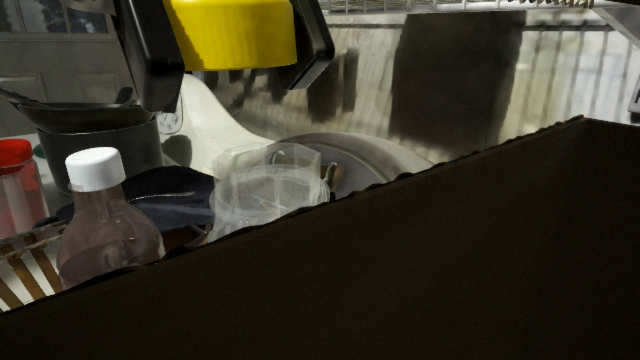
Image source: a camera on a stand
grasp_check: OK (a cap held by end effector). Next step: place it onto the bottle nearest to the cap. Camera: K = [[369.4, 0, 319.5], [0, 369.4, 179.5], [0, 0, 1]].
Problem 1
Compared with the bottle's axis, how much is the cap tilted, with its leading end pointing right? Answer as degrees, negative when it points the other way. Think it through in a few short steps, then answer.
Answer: Leading end at (229,66)
10 mm back along its center line: (224,25)
If it were straight, that would be at (226,25)
The difference has a component of 1.5 px left
At about 4.02 px/mm, that's 1.5 / 4.02 = 0.4 mm
Its back end leans asin(0.4 / 10) = 2° that way, so its leading end points right
So: 2
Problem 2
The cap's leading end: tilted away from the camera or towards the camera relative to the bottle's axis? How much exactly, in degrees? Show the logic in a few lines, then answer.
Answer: If it were straight, the cap would be seen about 84° from end-on
It's seen about 87° from end-on
Its back end leans 87 - 84 = 3° away from the camera, so its leading end points towards the camera
So: 3° towards
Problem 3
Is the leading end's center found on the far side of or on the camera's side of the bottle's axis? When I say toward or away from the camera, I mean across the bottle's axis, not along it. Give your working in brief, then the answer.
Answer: Leading end at (229,66), bottle at (268,156)
Gap along the axis ≈ 24.2 mm
Pushed straight on, it lands at (237,152)
Its miss has a component of 5.9 px away from the camera
Scale that way ≈ 1.12 px/mm
Offset = 5.9 / 1.12 = 5.3 mm
So: Far side
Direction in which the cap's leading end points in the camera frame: [0.04, 0.93, 0.35]
